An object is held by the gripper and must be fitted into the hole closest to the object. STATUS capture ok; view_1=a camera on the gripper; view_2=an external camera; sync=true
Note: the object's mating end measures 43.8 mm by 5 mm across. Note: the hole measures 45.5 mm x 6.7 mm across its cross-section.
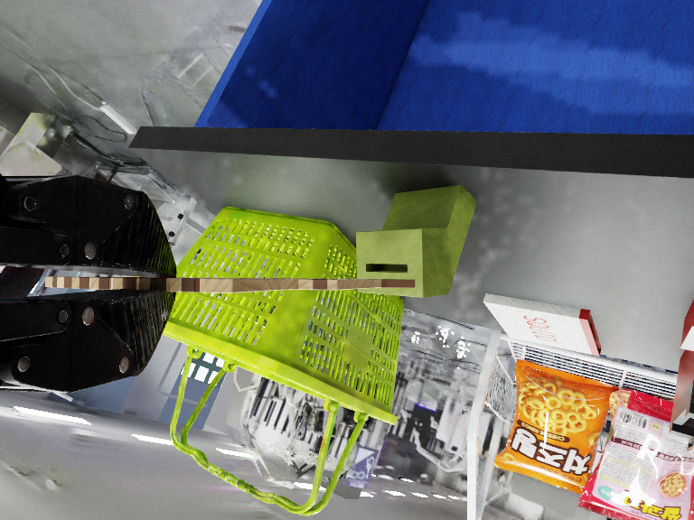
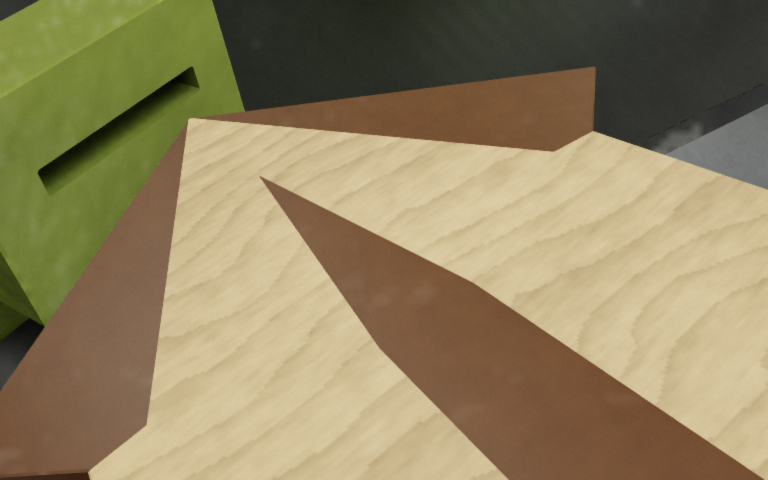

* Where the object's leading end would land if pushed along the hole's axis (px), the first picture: (388, 279)
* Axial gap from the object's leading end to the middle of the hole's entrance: 28.5 mm

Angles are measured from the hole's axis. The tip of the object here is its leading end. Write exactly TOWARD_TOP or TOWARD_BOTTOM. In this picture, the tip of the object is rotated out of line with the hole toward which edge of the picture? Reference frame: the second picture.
TOWARD_TOP

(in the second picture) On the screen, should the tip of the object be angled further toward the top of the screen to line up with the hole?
No
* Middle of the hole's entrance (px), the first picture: (385, 268)

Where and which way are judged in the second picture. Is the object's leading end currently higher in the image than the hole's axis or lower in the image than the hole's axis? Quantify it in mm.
4.2 mm higher

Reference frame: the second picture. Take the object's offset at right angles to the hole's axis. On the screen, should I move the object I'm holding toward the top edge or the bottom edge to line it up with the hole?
bottom
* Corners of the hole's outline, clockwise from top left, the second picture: (36, 171), (192, 65), (200, 90), (49, 196)

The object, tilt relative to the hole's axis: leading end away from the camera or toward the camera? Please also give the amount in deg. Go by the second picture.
8° away

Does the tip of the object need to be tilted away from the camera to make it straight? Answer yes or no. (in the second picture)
no

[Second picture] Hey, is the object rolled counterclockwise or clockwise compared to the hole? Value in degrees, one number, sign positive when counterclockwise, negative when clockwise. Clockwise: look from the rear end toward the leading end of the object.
1
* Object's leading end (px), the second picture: (192, 128)
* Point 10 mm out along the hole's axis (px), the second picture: (154, 137)
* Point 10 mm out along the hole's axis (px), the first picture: (376, 268)
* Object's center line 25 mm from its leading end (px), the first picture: (343, 282)
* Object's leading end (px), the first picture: (362, 282)
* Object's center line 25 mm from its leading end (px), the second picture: (261, 186)
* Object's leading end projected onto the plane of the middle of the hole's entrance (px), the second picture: (101, 99)
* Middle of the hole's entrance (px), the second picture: (125, 127)

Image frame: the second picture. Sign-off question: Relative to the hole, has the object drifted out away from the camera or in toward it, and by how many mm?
In toward the camera, 8.4 mm

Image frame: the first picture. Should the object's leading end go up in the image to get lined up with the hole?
Yes

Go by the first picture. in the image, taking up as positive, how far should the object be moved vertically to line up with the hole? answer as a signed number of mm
+9.2 mm
